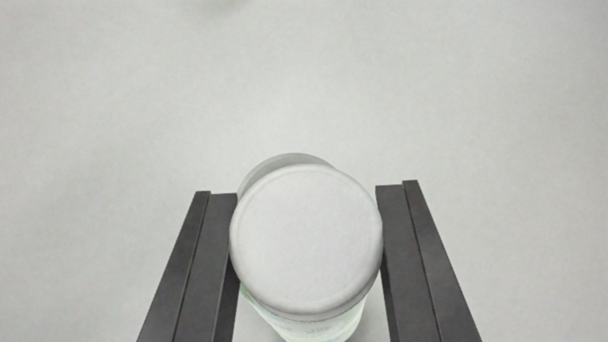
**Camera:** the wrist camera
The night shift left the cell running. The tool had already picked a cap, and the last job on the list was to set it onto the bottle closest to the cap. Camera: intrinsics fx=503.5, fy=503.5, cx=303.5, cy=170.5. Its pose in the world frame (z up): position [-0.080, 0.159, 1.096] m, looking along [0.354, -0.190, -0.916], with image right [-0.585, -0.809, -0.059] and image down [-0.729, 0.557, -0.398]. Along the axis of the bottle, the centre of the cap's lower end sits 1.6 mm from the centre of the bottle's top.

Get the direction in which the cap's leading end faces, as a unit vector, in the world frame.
[0.00, -0.02, -1.00]
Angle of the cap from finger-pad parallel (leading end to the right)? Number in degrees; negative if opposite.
0
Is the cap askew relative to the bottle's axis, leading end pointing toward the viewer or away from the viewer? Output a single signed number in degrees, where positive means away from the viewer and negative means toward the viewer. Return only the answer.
+1
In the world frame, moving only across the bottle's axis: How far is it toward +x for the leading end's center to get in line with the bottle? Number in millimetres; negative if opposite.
+12.6
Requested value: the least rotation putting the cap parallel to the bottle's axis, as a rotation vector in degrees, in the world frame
[1, 0, 0]
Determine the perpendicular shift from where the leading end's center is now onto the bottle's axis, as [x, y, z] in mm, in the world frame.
[12.6, -3.5, 0.0]
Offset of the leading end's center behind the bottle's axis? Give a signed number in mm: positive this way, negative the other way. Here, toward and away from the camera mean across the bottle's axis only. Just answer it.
-12.9
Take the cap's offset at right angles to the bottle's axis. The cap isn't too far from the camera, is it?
No, it isn't.
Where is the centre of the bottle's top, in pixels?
(292, 206)
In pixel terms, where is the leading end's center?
(308, 246)
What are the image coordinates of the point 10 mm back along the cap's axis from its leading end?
(305, 236)
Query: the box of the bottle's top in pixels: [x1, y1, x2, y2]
[233, 152, 353, 266]
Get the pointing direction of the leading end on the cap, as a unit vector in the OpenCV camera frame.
[0.07, 0.39, 0.92]
